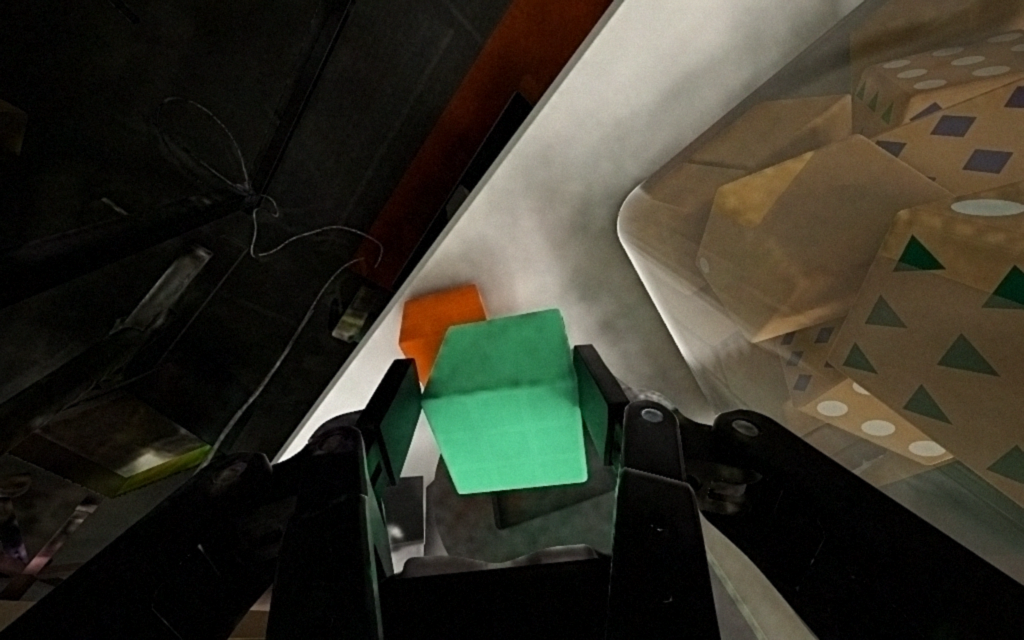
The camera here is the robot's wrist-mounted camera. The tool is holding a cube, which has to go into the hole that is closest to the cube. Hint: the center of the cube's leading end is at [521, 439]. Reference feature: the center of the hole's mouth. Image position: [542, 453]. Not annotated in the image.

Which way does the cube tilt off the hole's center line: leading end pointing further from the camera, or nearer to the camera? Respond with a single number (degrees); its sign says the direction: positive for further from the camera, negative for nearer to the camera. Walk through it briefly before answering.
If it were straight, the cube would be seen about 36° from end-on
It's seen about 40° from end-on
Its back end leans 40 - 36 = 4° further from the camera, so its leading end points nearer to the camera
So: -4
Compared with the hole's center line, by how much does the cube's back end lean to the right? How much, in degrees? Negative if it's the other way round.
+5
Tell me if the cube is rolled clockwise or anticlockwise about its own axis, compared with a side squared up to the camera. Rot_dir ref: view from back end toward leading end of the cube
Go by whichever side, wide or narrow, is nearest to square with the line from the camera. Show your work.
Across its leading end, its midline runs from [467, 446] to [577, 432]
Square to the camera, that would run from [466, 457] to [574, 422]
So it's rolled about 14° clockwise
So: clockwise
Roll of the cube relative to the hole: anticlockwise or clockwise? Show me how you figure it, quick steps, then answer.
Across its leading end, its midline runs from [467, 446] to [577, 432]
Matched to the hole, that would run from [466, 455] to [575, 423]
So it's rolled about 12° clockwise
So: clockwise
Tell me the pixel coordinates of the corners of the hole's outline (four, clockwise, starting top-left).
[482, 429], [577, 395], [624, 486], [495, 532]
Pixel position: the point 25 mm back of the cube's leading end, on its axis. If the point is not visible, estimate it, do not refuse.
[511, 405]
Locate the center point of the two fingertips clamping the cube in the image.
[496, 367]
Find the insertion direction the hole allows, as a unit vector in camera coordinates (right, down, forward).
[0.27, 0.79, 0.55]
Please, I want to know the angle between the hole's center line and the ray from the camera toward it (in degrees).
32
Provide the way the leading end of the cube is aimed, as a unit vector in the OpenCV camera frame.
[0.21, 0.85, 0.48]
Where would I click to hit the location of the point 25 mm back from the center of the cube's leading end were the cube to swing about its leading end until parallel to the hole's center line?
[508, 409]
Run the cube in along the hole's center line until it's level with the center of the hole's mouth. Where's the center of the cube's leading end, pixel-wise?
[529, 457]
